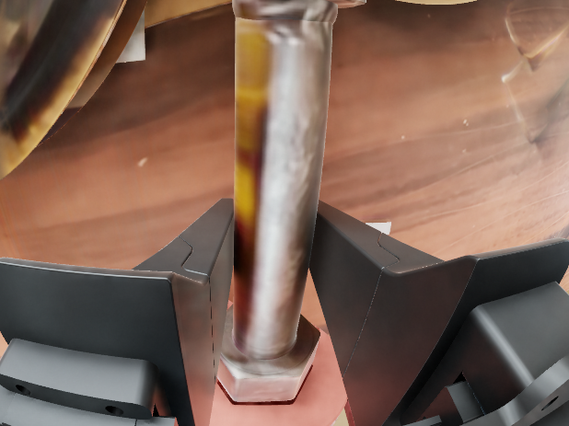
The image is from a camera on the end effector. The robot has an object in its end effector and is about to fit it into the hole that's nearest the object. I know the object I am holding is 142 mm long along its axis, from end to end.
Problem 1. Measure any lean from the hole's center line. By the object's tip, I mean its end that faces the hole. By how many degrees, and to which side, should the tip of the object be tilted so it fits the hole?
3° to the left
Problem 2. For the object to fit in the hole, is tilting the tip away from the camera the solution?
No
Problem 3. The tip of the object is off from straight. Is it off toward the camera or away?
away
